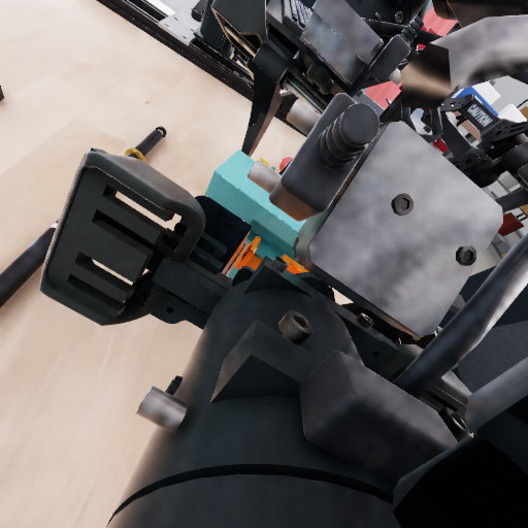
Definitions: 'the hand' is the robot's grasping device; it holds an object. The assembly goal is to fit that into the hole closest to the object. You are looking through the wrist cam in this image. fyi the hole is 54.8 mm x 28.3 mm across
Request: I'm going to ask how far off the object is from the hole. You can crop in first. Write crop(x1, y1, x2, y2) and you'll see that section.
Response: crop(180, 160, 340, 320)
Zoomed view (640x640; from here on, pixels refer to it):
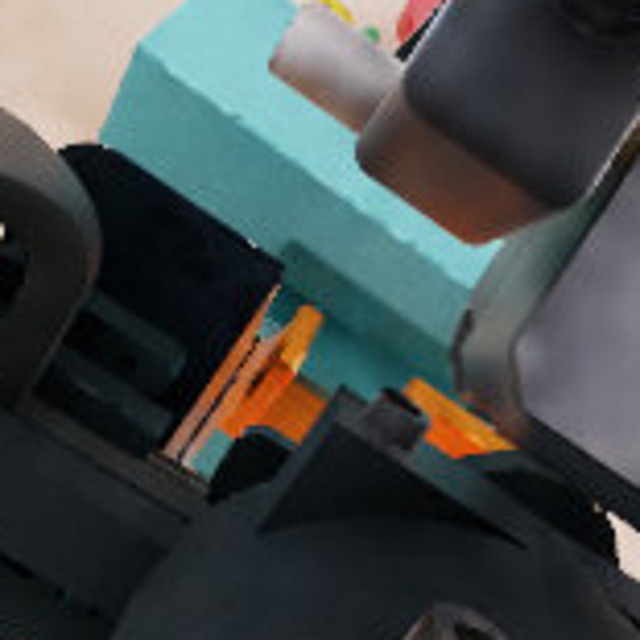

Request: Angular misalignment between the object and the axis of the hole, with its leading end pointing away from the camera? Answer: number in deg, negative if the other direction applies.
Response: 0

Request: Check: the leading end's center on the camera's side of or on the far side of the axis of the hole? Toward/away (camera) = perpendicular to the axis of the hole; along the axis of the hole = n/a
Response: far side

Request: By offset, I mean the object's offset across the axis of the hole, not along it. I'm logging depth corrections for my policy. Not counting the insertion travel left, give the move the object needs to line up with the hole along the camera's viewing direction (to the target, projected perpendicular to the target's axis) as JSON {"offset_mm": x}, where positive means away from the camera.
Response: {"offset_mm": -7.5}

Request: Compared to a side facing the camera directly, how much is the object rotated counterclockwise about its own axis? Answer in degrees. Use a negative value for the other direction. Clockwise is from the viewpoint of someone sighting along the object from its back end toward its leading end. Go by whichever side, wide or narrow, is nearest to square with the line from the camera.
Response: -16
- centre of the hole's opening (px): (372, 362)
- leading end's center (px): (384, 408)
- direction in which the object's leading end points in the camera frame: [0.32, -0.67, 0.67]
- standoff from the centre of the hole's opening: 3.0 mm
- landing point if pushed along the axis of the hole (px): (388, 398)
